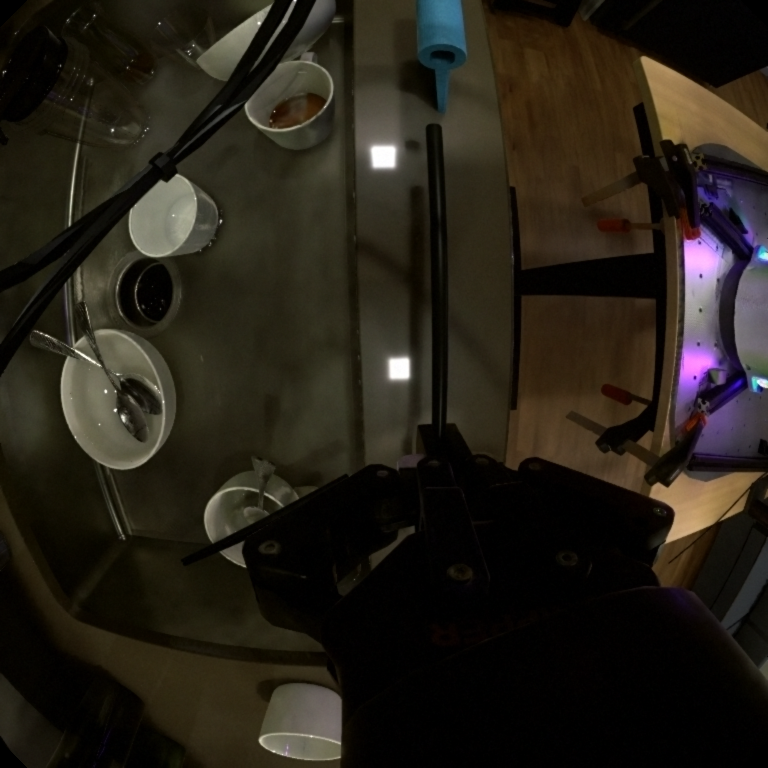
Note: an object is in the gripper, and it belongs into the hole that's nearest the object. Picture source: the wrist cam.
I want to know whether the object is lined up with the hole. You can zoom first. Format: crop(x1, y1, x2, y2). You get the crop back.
crop(350, 40, 510, 200)
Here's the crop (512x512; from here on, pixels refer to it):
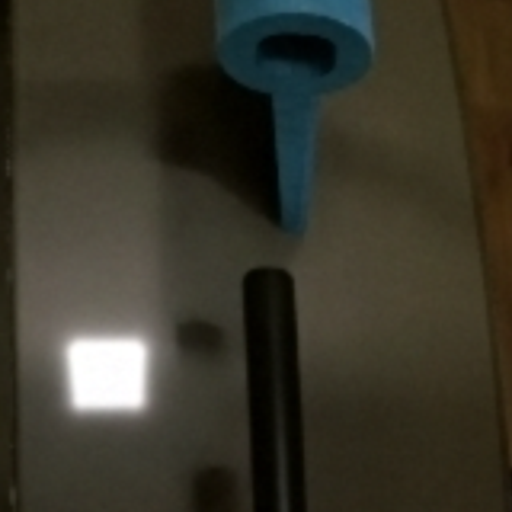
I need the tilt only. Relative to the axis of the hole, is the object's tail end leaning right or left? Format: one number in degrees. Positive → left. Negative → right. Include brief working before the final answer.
Leading end at [267, 276]
30 mm back along its center line: [276, 444]
If it were straight, that would be at [270, 452]
The difference has a component of 6.9 px right
At about 6.99 px/mm, that's 6.9 / 6.99 = 1.0 mm
Its tail end leans asin(1.0 / 30) = 2° that way, so its leading end points left
Answer: -2
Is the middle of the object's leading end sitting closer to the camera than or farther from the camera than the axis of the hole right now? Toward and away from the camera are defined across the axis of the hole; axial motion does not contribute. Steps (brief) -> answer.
Leading end at [267, 276], hole at [296, 56]
Gap along the axis ≈ 33.3 mm
Pushed straight in, it lands at [261, 109]
Its miss has a component of 52.9 px farther from the camera
Scale that way ≈ 3.53 px/mm
Offset = 52.9 / 3.53 = 15.0 mm
Answer: Farther
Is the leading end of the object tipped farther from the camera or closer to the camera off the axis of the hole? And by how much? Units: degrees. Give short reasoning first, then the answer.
If it were straight, the object would be seen about 62° from end-on
It's seen about 56° from end-on
Its tail end leans 62 - 56 = 6° closer to the camera, so its leading end points farther from the camera
Answer: Farther, 6°
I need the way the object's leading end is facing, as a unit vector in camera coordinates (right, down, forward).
[-0.01, -0.99, -0.12]
